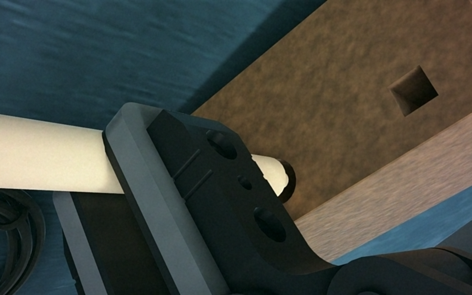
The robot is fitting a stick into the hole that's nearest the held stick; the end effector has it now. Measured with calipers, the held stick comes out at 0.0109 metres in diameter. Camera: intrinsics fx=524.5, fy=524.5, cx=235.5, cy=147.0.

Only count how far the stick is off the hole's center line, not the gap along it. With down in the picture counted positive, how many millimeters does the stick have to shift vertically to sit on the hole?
0.8 mm
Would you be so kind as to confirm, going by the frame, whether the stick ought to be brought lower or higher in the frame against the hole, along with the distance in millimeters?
Lower, 0.8 mm
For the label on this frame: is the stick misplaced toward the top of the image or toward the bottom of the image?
Top
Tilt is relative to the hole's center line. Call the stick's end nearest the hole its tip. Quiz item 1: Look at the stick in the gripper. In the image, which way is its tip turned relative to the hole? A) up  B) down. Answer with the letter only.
A
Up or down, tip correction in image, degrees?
Down 3°
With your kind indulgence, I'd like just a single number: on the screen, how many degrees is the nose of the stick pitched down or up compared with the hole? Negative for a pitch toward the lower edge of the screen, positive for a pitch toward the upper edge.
+3°
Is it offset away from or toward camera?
Toward
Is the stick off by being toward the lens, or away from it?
Toward the lens, 2.9 mm.
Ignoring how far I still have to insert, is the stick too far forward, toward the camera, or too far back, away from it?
It's too far forward.
